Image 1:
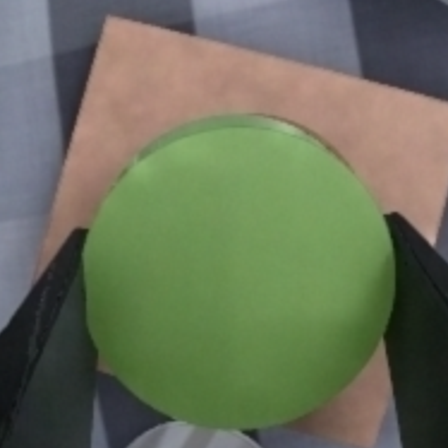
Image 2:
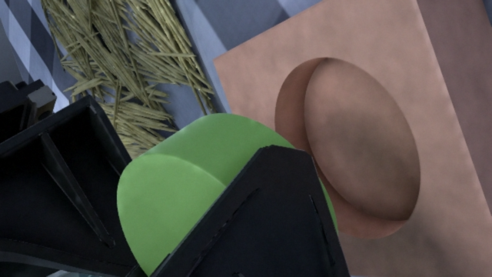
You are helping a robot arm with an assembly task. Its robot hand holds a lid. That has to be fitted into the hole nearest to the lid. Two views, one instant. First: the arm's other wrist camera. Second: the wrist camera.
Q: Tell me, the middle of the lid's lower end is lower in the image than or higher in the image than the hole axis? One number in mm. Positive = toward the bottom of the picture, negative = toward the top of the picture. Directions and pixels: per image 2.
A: 2

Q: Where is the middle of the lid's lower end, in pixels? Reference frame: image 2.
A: (250, 203)

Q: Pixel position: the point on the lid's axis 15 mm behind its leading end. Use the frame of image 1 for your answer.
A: (237, 275)

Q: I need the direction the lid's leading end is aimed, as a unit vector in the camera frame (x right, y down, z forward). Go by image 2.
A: [0.59, -0.44, 0.68]

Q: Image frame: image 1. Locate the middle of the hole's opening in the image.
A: (249, 235)

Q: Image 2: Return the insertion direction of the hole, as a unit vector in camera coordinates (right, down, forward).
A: [0.76, -0.32, 0.56]

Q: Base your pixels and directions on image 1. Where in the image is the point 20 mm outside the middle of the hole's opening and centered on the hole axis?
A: (242, 238)

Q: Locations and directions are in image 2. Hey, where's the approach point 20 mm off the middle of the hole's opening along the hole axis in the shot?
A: (287, 175)

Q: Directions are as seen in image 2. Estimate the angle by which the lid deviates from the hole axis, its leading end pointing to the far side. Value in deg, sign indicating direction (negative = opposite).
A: 8

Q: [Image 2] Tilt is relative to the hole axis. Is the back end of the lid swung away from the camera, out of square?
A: No

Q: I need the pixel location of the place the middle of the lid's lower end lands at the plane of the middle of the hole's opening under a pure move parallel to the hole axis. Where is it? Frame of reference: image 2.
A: (342, 157)

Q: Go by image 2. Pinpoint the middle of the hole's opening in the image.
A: (339, 150)

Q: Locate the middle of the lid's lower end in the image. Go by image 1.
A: (234, 252)

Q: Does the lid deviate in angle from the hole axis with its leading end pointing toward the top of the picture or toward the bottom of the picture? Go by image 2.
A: up

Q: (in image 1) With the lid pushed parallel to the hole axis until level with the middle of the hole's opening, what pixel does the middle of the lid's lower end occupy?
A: (248, 245)

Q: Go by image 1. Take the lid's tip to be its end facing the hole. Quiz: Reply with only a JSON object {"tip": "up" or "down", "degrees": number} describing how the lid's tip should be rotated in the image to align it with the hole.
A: {"tip": "down", "degrees": 12}

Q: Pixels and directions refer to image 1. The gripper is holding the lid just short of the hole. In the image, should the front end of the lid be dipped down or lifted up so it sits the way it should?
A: down
